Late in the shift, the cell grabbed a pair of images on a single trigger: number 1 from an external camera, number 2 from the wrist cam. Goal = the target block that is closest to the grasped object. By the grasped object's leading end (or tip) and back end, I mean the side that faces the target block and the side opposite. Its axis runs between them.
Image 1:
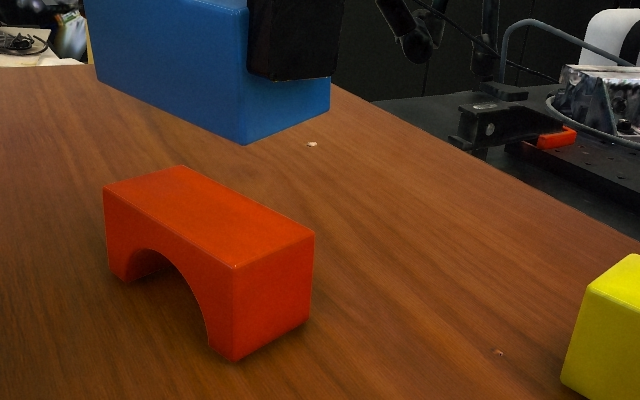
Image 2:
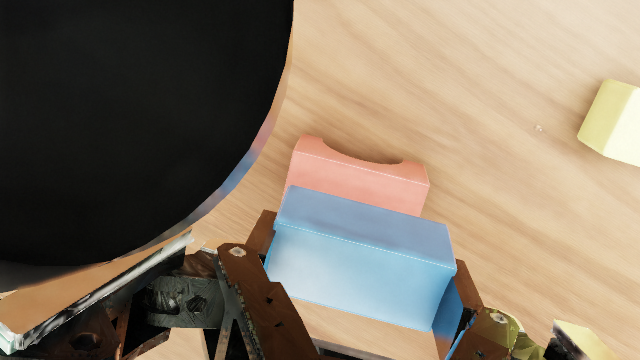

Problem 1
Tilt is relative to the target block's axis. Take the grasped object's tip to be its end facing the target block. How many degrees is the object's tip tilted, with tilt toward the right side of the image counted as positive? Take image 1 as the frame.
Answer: 5.3°

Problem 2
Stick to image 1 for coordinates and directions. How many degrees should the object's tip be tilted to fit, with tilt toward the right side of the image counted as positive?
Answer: -5.3°

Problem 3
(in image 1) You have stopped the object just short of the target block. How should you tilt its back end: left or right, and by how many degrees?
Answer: Right, 5.3°

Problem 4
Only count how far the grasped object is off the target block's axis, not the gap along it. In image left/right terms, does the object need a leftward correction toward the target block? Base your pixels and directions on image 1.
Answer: Yes

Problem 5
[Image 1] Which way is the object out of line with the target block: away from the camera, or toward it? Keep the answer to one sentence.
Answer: It is out of line toward the camera.

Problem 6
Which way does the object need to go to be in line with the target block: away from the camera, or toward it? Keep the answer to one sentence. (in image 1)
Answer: It needs to go away from the camera.

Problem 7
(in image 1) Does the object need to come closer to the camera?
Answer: No.

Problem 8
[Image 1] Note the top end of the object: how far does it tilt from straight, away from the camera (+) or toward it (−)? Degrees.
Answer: -4.8°
